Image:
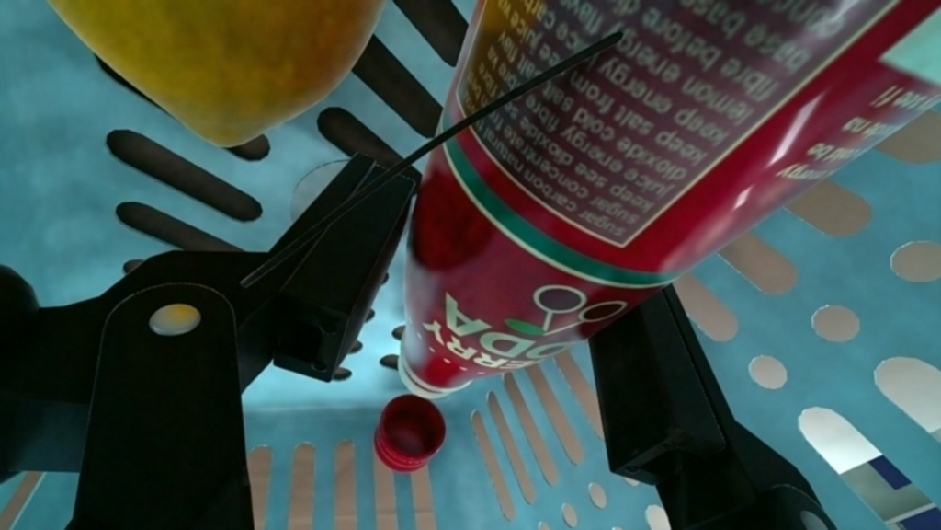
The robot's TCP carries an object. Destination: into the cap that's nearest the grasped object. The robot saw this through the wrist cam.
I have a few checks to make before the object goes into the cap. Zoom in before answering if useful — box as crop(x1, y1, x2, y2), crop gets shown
crop(220, 90, 630, 500)
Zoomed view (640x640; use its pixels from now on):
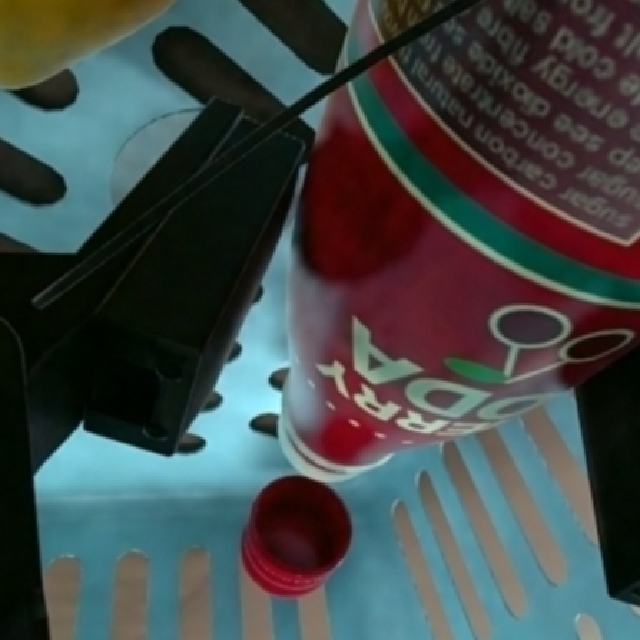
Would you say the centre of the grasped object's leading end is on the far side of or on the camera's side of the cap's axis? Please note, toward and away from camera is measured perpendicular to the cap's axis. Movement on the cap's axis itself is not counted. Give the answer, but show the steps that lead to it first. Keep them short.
Leading end at (330, 428), cap at (303, 521)
Gap along the axis ≈ 38.6 mm
Pushed straight in, it lands at (290, 503)
Its miss has a component of 9.9 px away from the camera
Scale that way ≈ 2.96 px/mm
Offset = 9.9 / 2.96 = 3.3 mm
=> far side
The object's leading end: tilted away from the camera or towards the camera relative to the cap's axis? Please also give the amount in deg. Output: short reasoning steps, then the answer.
If it were straight, the object would be seen about 41° from end-on
It's seen about 23° from end-on
Its back end leans 41 - 23 = 18° towards the camera, so its leading end points away from the camera
=> away, 18°
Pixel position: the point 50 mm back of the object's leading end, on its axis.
(387, 349)
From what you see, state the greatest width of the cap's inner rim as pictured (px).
96 px
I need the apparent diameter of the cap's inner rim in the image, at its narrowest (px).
87 px
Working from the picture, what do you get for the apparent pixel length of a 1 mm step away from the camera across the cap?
3.0
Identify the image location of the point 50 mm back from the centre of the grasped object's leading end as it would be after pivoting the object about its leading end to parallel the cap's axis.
(399, 296)
